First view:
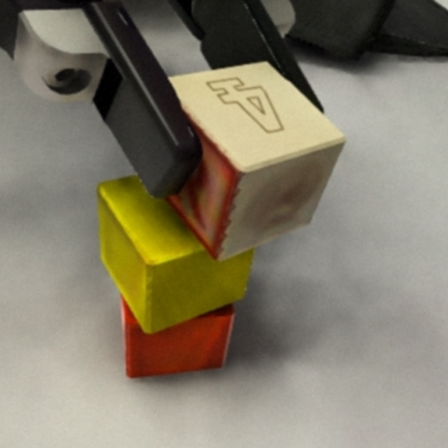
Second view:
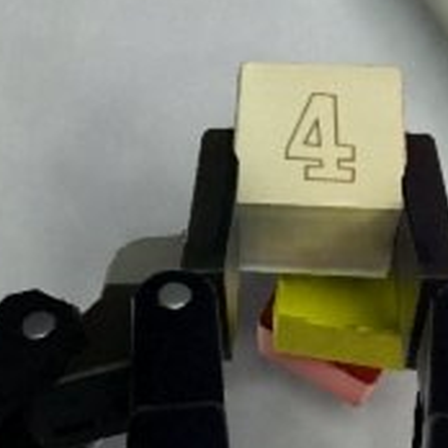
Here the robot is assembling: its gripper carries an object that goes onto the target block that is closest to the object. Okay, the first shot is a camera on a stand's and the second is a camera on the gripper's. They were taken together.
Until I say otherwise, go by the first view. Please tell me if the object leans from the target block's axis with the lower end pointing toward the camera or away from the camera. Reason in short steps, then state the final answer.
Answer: If it were straight, the object would be seen about 49° from end-on
It's seen about 46° from end-on
Its upper end leans 49 - 46 = 3° toward the camera, so its lower end points away from the camera
So: Away
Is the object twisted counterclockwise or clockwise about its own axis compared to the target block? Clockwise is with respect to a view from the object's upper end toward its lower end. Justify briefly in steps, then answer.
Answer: Across its lower end, its midline runs from (197, 163) to (267, 243)
Matched to the target block, that would run from (203, 162) to (262, 245)
So it's rolled about 6° counterclockwise
So: Counterclockwise
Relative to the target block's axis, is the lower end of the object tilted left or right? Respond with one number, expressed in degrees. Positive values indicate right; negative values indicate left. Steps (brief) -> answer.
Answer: Lower end at (231, 202)
20 mm back along its center line: (248, 140)
If it were straight, that would be at (242, 135)
The difference has a component of 6.6 px right
At about 4.56 px/mm, that's 6.6 / 4.56 = 1.4 mm
Its upper end leans asin(1.4 / 20) = 4° that way, so its lower end points left
So: -4
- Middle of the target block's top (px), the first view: (179, 205)
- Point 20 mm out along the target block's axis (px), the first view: (184, 138)
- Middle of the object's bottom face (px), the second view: (313, 208)
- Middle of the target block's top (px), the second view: (358, 254)
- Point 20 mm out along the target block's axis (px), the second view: (369, 216)
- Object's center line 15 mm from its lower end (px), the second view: (316, 169)
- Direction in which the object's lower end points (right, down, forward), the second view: [0.06, 0.54, 0.84]
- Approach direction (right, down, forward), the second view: [0.06, 0.45, 0.89]
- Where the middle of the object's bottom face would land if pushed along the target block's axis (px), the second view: (312, 215)
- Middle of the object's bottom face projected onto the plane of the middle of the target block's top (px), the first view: (229, 213)
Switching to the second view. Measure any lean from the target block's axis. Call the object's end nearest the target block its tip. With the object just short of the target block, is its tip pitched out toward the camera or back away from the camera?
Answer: Out toward the camera
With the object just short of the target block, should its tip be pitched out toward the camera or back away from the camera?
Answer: Back away from the camera
